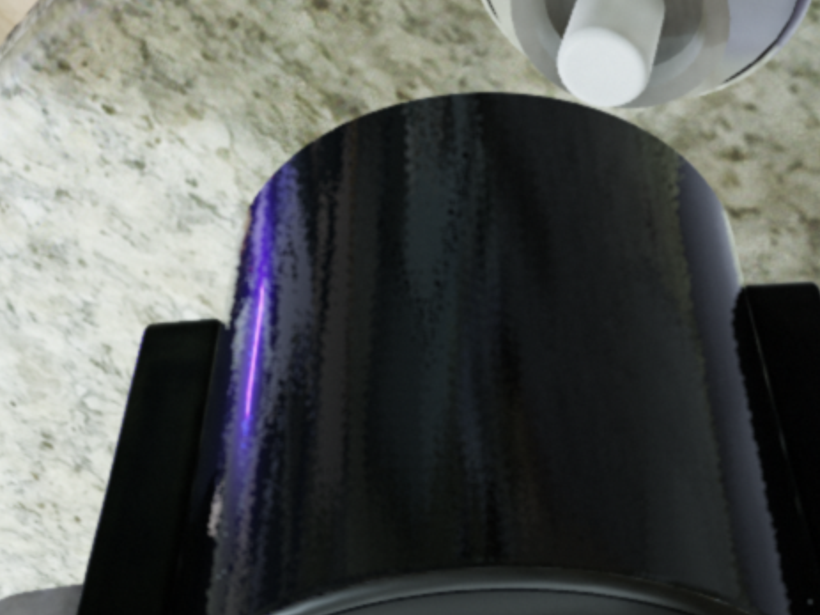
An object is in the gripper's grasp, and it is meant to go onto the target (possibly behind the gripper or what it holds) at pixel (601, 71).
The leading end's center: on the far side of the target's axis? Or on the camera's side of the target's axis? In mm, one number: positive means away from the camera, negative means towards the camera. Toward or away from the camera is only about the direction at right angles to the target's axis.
+3.7
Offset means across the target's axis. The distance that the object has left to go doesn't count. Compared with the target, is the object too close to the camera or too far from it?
Too far
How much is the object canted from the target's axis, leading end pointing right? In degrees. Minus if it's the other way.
-16
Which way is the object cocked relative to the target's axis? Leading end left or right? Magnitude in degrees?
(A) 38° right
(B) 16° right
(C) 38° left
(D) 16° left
D
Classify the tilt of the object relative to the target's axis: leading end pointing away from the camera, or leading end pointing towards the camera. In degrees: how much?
towards, 1°
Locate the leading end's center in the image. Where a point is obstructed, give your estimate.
(483,285)
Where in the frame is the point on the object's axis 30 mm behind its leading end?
(493,551)
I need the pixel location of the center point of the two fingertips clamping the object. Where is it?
(484,344)
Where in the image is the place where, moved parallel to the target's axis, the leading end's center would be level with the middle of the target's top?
(554,82)
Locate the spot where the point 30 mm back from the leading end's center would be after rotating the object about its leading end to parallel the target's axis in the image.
(400,524)
